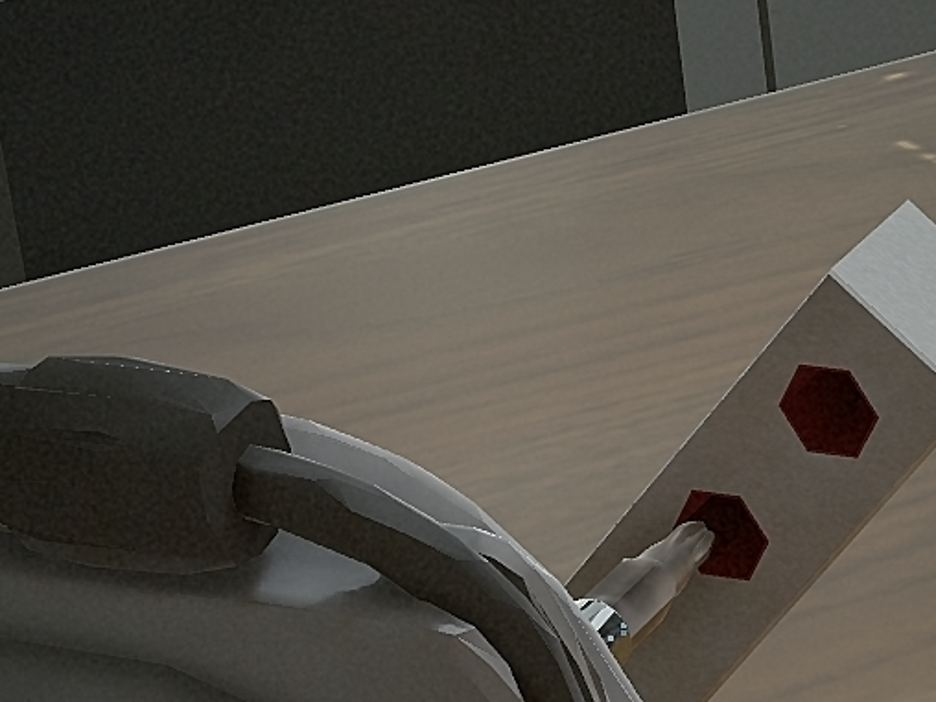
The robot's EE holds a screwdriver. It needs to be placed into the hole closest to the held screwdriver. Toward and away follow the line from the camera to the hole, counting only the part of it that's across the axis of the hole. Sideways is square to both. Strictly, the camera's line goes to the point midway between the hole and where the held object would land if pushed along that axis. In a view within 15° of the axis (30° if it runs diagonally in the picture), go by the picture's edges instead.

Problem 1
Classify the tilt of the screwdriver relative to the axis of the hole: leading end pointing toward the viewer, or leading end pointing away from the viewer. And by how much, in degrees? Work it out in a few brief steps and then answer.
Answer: If it were straight, the screwdriver would be seen about 38° from end-on
It's seen about 38° from end-on
Its back end leans 38 - 38 = 0°
Answer: 0°

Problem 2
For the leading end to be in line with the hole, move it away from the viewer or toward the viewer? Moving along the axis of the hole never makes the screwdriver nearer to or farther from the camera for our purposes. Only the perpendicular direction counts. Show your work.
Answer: Leading end at (703, 532), hole at (720, 535)
Gap along the axis ≈ 3.7 mm
Pushed straight in, it lands at (718, 517)
Its miss has a component of 10.8 px toward the viewer
Scale that way ≈ 7.41 px/mm
Offset = 10.8 / 7.41 = 1.5 mm
Answer: Away

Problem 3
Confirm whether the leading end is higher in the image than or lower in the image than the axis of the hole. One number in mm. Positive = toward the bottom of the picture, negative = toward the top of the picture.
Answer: -1.5
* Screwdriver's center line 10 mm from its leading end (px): (660, 573)
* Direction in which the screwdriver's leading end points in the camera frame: [0.46, -0.42, 0.78]
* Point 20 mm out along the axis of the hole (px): (634, 617)
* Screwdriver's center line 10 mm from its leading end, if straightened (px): (660, 572)
